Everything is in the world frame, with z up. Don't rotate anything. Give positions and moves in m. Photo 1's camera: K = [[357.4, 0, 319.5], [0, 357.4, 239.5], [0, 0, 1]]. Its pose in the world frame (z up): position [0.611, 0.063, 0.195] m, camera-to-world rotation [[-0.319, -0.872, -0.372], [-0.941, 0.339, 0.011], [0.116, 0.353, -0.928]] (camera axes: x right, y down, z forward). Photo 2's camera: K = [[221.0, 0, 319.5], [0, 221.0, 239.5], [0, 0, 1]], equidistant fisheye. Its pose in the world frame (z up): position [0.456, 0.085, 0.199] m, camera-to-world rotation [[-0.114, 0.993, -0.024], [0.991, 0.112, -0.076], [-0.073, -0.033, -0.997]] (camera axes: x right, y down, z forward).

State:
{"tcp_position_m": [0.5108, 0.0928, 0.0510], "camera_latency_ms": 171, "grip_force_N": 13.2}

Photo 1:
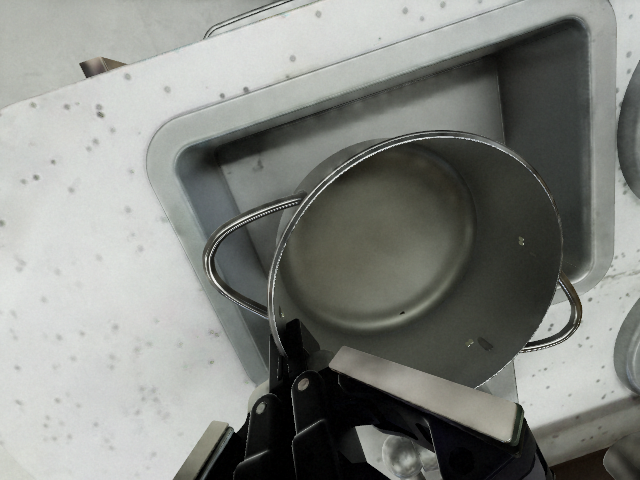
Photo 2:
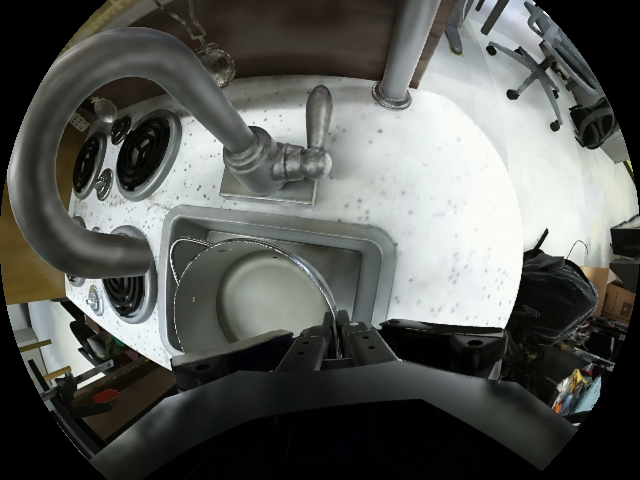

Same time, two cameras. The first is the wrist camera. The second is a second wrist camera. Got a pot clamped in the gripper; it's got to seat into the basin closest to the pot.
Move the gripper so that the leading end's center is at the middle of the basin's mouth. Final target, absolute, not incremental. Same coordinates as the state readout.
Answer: [0.5126, 0.0702, 0.0461]
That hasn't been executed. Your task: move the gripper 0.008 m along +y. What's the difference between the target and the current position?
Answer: [0.0000, 0.0080, 0.0000]
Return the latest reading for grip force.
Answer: 13.2 N
